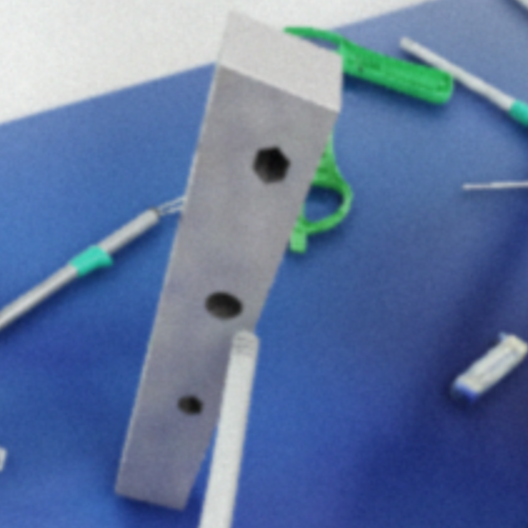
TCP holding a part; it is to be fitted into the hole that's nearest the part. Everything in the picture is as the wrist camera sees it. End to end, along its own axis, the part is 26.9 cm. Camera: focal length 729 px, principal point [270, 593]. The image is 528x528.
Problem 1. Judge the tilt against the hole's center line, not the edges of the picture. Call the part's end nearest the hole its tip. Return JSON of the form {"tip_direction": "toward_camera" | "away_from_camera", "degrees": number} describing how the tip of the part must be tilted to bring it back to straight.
{"tip_direction": "away_from_camera", "degrees": 5}
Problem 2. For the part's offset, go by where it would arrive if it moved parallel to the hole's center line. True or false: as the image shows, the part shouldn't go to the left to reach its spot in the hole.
False
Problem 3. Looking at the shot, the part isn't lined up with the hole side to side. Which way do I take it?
Left
